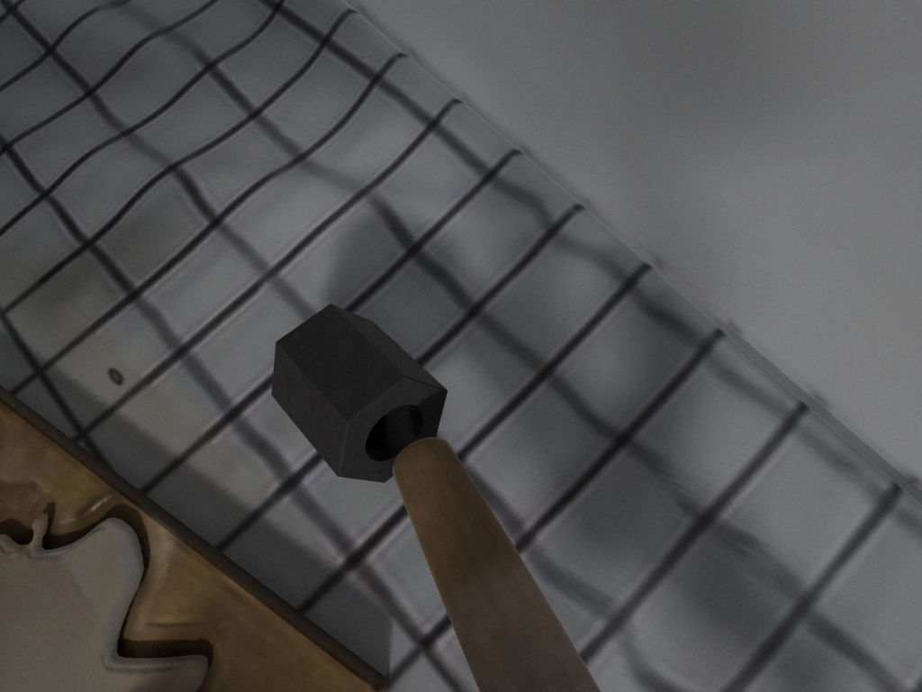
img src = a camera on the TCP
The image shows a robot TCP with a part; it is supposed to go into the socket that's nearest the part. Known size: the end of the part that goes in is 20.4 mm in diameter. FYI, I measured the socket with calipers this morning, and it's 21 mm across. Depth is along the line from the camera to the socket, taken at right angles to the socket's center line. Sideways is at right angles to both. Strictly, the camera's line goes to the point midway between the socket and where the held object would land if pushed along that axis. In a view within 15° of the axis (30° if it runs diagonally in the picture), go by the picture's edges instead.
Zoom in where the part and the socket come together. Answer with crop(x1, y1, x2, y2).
crop(300, 312, 680, 692)
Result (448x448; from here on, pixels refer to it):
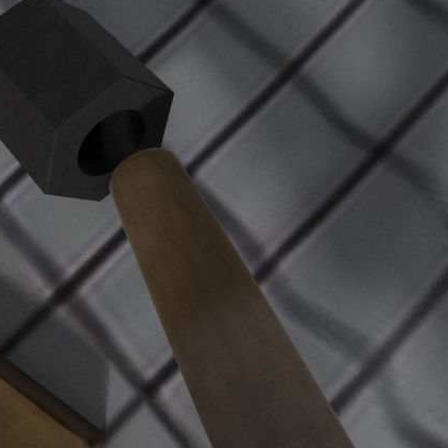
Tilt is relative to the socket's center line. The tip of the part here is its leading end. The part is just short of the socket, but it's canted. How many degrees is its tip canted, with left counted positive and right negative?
-15°
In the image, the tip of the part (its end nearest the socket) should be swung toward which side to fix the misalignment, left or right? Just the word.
left
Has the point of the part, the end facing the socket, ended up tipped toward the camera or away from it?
Toward the camera
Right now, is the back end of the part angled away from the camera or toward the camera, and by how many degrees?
Away from the camera, 2 degrees
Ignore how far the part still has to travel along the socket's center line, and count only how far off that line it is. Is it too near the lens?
Yes
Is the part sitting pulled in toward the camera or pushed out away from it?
Pulled in toward the camera, 2 mm.
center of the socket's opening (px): [112, 143]
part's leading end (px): [138, 164]
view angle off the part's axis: 61 degrees
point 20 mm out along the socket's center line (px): [159, 192]
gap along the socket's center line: 12 mm
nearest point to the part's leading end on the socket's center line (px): [138, 171]
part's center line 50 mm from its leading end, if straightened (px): [277, 310]
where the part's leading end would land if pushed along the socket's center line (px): [112, 136]
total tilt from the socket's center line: 15 degrees
